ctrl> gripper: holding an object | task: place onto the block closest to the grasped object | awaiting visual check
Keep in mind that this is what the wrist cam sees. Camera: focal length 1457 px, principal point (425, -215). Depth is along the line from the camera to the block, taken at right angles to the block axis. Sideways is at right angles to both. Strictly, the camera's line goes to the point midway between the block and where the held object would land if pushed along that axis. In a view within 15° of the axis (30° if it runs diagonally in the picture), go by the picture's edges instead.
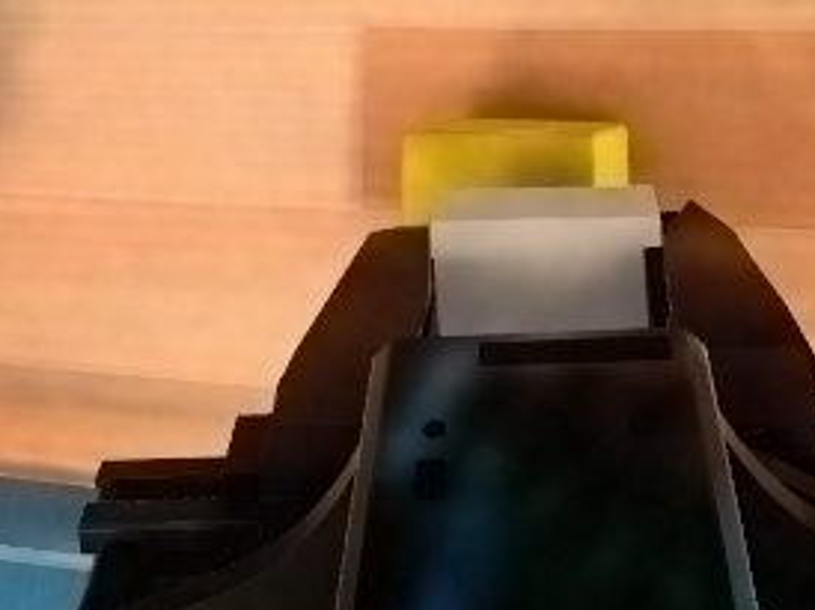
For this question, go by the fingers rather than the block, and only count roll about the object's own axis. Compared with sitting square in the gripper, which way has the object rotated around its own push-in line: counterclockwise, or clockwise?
It has rotated clockwise, by 2 degrees.
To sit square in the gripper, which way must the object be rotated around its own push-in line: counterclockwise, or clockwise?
It must be rotated counterclockwise, by 2 degrees.
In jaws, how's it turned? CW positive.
+2°
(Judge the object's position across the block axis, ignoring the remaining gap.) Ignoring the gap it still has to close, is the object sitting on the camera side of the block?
Yes
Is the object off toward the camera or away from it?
toward
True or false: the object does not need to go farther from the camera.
False
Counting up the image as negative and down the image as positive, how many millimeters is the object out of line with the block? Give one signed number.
+11 mm
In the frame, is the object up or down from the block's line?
It's down from the line in the frame.
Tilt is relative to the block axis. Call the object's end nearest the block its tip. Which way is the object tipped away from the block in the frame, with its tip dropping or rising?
rising
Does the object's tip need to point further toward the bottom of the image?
Yes
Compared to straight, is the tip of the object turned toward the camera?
No
